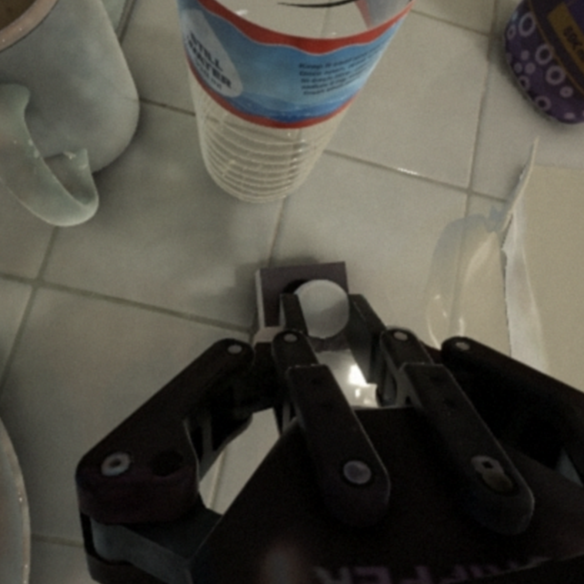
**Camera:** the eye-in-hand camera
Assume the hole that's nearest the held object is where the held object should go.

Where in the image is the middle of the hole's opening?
(305, 306)
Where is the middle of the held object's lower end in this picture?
(317, 308)
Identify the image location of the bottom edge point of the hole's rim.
(305, 336)
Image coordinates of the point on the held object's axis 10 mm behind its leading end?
(321, 308)
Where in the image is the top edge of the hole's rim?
(305, 278)
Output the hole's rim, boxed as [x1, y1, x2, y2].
[277, 278, 333, 335]
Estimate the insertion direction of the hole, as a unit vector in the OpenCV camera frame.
[-0.14, 0.15, 0.98]
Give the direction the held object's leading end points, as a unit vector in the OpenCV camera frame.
[-0.11, 0.14, 0.98]
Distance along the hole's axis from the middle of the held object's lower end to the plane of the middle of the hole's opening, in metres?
Unclear from nearly end-on: roughly 0.0000 to 0.0050 m. A side view would help.
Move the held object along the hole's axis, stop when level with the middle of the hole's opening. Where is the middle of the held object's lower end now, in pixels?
(315, 308)
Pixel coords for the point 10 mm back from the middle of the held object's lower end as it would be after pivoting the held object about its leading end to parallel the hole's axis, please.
(322, 308)
